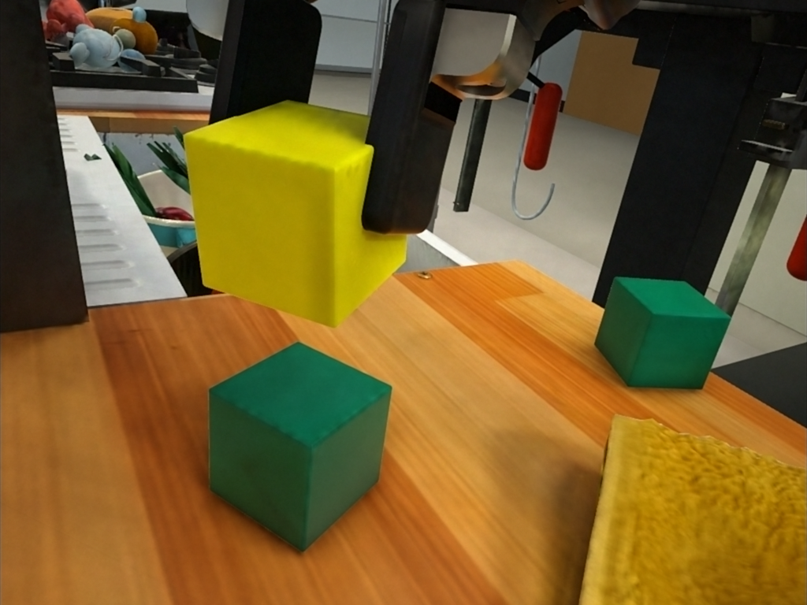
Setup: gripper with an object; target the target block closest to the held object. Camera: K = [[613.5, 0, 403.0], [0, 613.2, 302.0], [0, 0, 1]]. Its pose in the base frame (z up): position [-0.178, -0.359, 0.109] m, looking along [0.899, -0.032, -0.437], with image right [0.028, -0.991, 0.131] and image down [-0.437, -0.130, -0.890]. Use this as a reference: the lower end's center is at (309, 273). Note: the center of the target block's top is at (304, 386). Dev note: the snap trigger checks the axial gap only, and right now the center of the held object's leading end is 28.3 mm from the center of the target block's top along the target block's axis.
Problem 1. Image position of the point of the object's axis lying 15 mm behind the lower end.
(307, 203)
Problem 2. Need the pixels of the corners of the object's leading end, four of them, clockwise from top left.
(201, 286), (289, 230), (406, 262), (335, 330)
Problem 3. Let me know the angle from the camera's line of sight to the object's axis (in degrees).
61°
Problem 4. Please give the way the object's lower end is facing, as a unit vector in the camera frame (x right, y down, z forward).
[-0.06, 0.85, 0.53]
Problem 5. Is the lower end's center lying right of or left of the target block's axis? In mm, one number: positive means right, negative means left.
-1
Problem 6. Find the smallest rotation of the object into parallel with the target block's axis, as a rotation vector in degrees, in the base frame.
[4, 6, 0]
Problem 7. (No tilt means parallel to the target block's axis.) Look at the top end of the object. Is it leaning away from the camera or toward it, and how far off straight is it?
Toward the camera, 5 degrees
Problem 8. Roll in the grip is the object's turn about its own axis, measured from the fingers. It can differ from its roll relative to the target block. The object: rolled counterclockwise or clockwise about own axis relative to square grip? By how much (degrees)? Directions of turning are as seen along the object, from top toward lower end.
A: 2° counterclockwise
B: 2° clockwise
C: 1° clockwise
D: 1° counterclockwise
A
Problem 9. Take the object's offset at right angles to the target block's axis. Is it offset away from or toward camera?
Toward
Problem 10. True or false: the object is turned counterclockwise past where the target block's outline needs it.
True
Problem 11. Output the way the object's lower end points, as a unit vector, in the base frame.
[0.10, -0.07, -0.99]
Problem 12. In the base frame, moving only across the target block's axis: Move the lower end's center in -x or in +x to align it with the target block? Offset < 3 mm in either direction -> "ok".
ok
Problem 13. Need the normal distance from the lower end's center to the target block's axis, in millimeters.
2 mm
